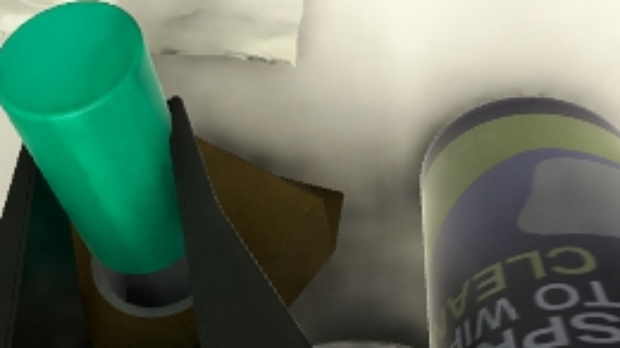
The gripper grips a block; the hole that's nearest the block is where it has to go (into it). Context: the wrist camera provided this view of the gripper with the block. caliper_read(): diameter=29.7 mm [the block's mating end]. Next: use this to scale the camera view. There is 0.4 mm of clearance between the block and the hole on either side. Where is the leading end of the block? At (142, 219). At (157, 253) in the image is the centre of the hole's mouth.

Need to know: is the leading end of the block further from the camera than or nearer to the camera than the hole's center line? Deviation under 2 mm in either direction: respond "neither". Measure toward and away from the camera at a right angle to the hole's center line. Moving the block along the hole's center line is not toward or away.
neither

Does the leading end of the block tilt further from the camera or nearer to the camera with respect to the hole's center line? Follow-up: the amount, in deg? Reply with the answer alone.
further, 4.7 degrees

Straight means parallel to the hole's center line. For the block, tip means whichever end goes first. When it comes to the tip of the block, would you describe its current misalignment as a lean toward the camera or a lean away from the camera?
Away

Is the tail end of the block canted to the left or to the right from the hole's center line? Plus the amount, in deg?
right, 0.9 degrees
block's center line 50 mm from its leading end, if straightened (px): (68, 77)
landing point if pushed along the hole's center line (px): (158, 251)
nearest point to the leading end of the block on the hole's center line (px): (140, 220)
